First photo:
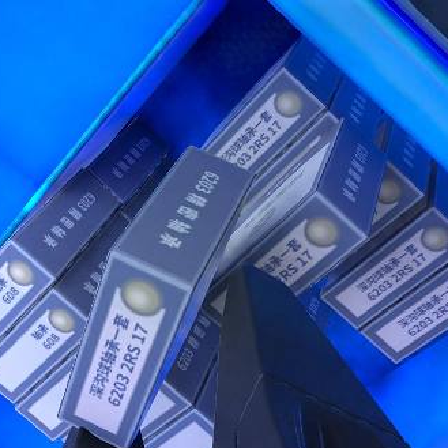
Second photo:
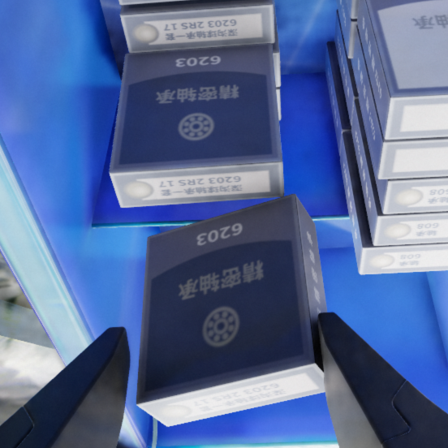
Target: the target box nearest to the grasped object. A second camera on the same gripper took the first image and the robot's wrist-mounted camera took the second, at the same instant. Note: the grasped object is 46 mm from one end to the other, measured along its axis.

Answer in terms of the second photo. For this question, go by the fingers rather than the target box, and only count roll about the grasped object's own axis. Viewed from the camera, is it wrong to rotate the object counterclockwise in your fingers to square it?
Yes
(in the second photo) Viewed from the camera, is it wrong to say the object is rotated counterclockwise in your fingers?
No
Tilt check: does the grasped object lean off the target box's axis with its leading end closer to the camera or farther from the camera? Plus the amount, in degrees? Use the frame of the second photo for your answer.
0.8 degrees farther
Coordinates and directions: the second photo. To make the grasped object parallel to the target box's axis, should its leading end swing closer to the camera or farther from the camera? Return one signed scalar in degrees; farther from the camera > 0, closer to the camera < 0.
-0.8
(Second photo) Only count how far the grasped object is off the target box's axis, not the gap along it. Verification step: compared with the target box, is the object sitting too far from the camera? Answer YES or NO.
NO
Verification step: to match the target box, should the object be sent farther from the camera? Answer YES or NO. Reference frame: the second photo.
YES
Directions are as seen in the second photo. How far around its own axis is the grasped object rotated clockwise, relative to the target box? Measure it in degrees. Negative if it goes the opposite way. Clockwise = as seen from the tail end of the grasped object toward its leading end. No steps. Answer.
-20.2
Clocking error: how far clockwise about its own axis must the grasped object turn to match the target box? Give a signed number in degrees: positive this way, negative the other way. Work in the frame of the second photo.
20.2
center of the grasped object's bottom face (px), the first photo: (192, 238)
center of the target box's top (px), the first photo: (249, 142)
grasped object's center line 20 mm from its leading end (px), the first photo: (163, 285)
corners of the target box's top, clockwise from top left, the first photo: (282, 64), (328, 107), (220, 212), (178, 174)
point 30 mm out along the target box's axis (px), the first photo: (220, 189)
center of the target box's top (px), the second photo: (213, 110)
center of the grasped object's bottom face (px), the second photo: (230, 229)
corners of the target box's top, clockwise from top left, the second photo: (141, 97), (280, 88), (282, 122), (149, 130)
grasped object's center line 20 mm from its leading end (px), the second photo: (233, 295)
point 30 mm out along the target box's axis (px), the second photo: (213, 184)
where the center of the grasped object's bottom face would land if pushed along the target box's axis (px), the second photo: (228, 106)
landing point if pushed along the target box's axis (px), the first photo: (242, 158)
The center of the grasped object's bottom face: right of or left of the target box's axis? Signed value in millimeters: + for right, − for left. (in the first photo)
-2
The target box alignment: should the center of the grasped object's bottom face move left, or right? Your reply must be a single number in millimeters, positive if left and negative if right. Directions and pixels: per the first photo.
-2
